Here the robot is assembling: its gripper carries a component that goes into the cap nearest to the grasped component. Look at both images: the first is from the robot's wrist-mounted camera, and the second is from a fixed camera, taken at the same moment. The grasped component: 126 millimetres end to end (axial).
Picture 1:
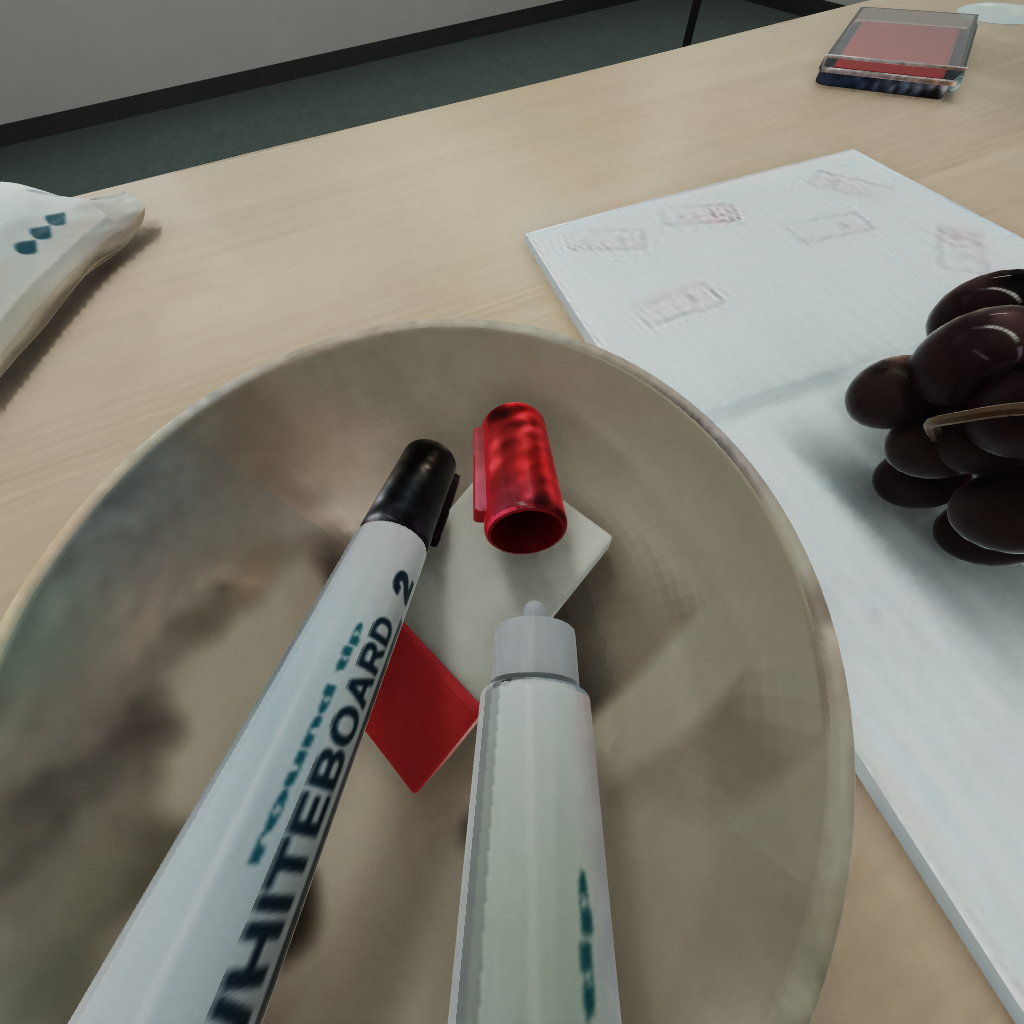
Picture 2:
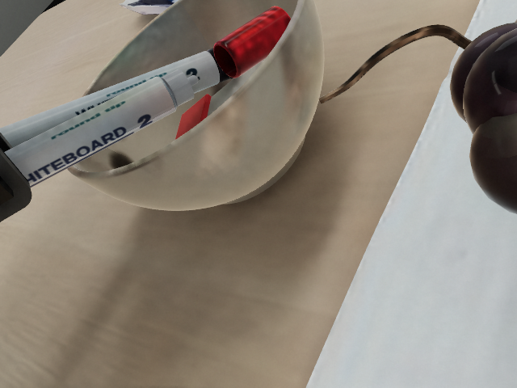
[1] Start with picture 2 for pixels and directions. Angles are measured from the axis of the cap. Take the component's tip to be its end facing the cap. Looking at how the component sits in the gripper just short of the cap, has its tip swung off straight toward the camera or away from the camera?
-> Its tip has swung 5° toward the camera.

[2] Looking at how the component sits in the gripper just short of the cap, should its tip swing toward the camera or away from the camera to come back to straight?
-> Its tip should swing 5° away from the camera.

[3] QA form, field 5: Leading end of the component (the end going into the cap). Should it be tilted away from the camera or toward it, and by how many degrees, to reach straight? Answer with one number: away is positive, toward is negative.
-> 5°

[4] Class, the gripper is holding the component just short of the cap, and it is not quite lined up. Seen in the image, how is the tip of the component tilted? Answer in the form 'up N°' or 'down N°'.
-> down 6°

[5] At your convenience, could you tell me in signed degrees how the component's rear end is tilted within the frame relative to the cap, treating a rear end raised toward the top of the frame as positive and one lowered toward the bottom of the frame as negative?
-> +6°

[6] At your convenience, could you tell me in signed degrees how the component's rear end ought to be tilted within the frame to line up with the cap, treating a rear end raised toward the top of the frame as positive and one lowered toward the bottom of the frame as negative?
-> -6°
